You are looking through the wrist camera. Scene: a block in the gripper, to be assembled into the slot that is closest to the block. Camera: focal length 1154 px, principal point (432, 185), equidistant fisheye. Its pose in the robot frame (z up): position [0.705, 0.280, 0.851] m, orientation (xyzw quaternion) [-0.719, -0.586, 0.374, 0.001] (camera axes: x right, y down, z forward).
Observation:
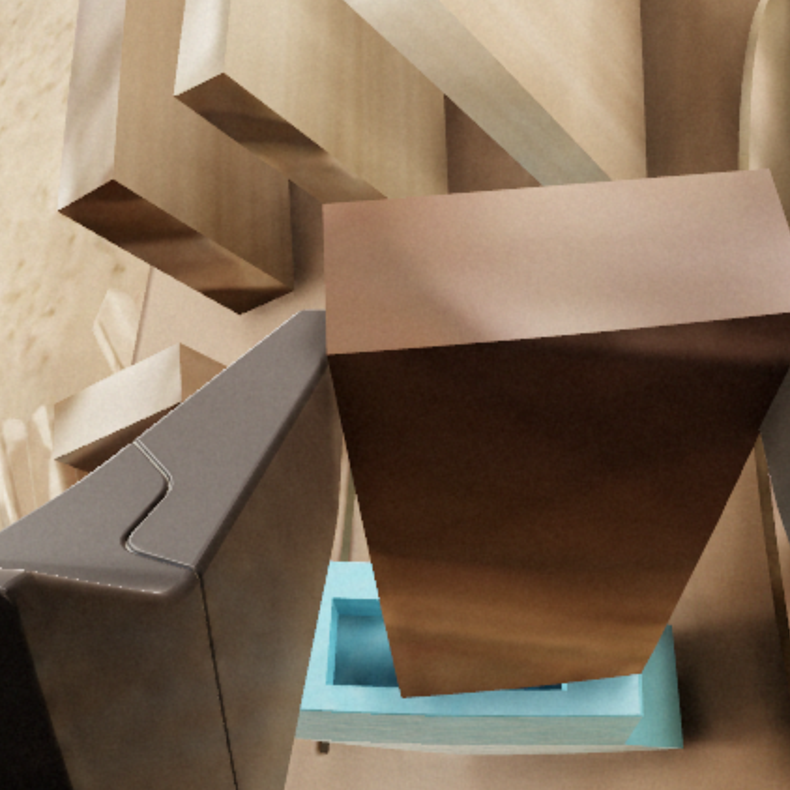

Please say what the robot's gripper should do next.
Twist the block 6 deg clockwise, as seen from its rear end. Shift the block 12 mm left and 1 mm away from the camera. Then guide it straight in.

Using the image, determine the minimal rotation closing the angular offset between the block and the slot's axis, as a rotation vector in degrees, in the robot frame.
[0, 0, 0]

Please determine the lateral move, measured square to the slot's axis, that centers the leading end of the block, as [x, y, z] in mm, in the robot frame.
[-2.1, -10.7, 6.2]

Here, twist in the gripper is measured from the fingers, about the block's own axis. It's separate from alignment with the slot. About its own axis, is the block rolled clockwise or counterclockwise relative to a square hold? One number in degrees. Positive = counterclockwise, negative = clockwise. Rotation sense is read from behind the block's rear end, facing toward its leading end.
4

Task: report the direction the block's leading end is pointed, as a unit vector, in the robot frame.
[0.12, -0.51, -0.85]

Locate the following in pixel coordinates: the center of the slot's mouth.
(447, 644)

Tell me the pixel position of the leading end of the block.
(517, 645)

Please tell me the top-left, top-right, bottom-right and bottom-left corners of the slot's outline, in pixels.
(332, 597), (565, 602), (566, 689), (325, 684)

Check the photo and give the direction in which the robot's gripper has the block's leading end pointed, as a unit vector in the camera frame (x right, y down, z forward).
[0.03, 0.63, 0.77]

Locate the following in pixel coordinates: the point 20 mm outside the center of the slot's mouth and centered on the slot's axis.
(445, 612)

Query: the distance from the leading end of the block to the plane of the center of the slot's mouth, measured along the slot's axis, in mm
5

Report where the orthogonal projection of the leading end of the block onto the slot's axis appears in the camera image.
(446, 637)

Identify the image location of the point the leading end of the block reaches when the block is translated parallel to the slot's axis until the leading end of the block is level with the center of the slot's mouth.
(516, 652)
